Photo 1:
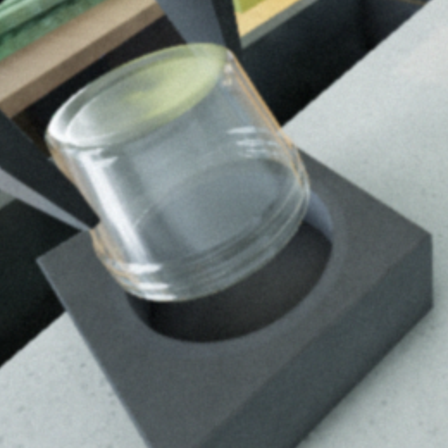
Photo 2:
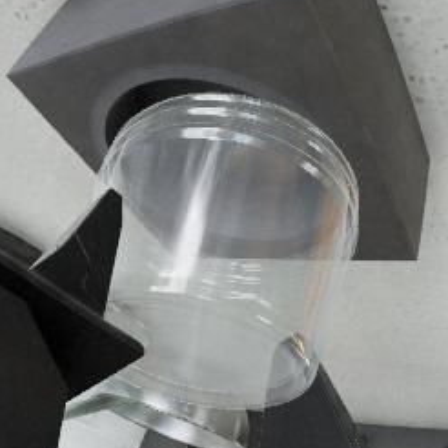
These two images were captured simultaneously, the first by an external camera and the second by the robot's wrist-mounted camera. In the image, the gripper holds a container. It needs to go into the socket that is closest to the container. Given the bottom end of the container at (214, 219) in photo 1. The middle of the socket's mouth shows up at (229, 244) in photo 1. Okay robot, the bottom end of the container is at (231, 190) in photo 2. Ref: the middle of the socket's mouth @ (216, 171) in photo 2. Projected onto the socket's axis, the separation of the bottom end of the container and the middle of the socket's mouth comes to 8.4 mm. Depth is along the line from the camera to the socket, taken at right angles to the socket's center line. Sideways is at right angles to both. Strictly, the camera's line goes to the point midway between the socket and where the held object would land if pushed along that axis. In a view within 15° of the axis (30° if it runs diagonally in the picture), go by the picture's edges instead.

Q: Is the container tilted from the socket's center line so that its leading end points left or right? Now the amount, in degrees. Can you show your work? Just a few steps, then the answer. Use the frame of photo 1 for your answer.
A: Leading end at (214, 219)
50 mm back along its center line: (157, 119)
If it were straight, that would be at (174, 123)
The difference has a component of 15.0 px left
At about 2.95 px/mm, that's 15.0 / 2.95 = 5.1 mm
Its tail end leans asin(5.1 / 50) = 6° that way, so its leading end points right
Answer: right, 6°
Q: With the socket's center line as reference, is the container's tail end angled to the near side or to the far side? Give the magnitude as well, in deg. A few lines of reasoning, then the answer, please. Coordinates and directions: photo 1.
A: If it were straight, the container would be seen about 46° from end-on
It's seen about 55° from end-on
Its tail end leans 55 - 46 = 9° to the far side, so its leading end points to the near side
Answer: far side, 9°
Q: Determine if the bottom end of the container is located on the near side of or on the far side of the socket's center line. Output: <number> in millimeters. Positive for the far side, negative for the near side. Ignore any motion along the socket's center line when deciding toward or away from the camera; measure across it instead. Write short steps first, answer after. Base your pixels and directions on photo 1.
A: Photo 1: leading end at (214, 219), socket at (229, 244)
Photo 2: leading end at (231, 190), socket at (216, 171)
Let g be the gap along the axis, d the offset away from photo 1's camera, and s the offset to the right in photo 1
s ≈ -1.8 mm
In photo 1 it looks 12.0 mm out along the axis: 0.68 g + 0.73 d = 12.0
In photo 2 it looks 3.9 mm out along the axis: 0.82 g - 0.24 d + 0.51 s = 3.9
Solving: g = 8.4 mm, d = 8.6 mm
Answer: 8.6
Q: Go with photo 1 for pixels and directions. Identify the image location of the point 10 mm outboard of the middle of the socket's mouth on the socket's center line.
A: (223, 228)
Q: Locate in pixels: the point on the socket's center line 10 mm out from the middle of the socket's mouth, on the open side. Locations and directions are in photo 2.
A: (207, 193)
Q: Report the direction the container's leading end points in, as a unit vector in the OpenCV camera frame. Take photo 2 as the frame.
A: [0.23, -0.75, 0.62]
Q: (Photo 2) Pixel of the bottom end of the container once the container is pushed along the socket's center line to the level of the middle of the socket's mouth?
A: (238, 171)
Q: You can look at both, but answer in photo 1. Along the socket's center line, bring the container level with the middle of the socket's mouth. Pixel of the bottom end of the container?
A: (219, 232)
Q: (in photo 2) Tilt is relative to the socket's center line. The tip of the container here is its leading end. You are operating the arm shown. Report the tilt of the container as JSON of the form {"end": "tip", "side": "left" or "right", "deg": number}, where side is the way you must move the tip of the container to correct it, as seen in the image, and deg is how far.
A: {"end": "tip", "side": "right", "deg": 5}
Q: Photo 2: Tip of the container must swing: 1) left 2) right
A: 2
